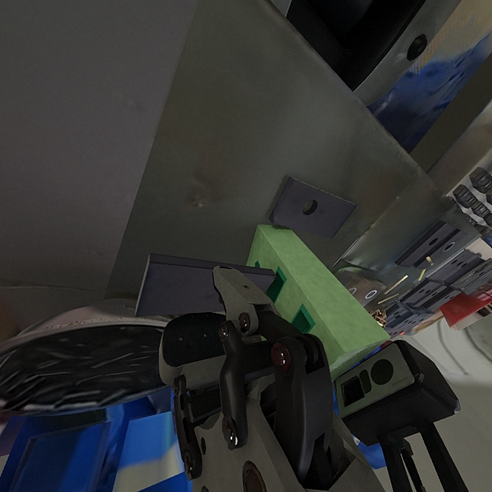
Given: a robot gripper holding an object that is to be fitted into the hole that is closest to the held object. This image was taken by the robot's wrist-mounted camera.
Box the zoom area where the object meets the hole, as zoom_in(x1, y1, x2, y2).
zoom_in(110, 170, 330, 390)
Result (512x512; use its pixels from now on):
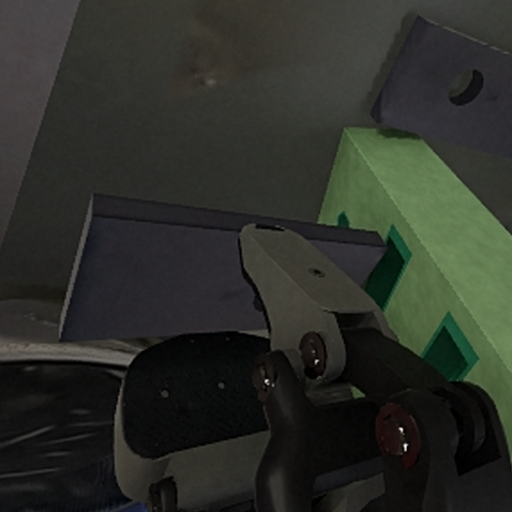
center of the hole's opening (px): (376, 293)
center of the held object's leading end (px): (353, 280)
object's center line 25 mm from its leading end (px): (304, 280)
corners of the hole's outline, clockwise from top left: (389, 235), (405, 261), (365, 344), (354, 318)
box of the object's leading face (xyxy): [324, 231, 388, 325]
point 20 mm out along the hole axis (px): (333, 299)
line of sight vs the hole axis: 62°
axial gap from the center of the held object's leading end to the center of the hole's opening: 7.9 mm
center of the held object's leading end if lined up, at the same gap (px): (360, 295)
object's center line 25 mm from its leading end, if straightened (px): (297, 287)
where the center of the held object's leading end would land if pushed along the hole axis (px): (370, 278)

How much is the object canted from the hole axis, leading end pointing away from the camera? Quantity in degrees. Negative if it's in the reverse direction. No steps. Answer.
15

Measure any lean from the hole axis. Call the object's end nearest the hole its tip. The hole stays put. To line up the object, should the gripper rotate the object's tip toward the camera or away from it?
Rotate the tip 15° toward the camera.

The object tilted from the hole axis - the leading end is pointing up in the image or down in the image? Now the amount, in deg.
5° down

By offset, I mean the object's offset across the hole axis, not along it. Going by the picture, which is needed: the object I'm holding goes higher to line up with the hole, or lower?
lower

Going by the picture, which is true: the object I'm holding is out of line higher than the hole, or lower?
higher
